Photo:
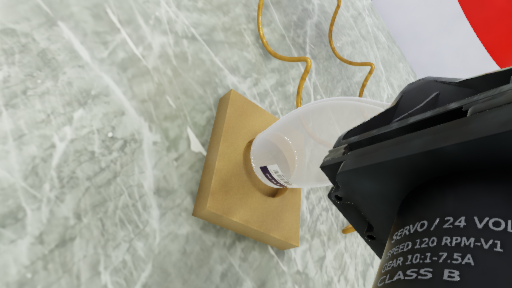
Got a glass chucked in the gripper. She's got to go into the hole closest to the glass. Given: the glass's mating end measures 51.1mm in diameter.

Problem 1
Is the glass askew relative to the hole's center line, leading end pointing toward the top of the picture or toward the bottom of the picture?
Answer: Up
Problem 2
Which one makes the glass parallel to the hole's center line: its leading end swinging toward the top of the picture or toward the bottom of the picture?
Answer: Down
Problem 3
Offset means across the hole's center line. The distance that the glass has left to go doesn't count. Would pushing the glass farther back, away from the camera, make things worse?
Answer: Yes
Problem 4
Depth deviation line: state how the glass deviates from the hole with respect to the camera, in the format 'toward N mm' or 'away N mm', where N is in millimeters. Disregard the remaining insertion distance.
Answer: away 3.6 mm
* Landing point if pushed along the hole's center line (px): [268, 161]
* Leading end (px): [274, 158]
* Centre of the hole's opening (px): [267, 166]
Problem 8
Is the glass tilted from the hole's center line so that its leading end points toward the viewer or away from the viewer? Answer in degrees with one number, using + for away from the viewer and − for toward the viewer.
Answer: 10
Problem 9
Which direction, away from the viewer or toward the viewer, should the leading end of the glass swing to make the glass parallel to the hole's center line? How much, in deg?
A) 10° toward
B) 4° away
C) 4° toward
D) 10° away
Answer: A
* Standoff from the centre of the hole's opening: 7.3 mm
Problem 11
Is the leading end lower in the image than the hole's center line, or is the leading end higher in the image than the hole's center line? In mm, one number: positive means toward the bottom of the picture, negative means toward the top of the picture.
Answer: -3.5
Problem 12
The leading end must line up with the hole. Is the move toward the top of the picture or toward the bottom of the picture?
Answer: Down
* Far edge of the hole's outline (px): [285, 157]
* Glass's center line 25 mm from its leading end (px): [294, 152]
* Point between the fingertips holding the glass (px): [441, 91]
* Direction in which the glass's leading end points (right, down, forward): [-0.56, 0.24, 0.80]
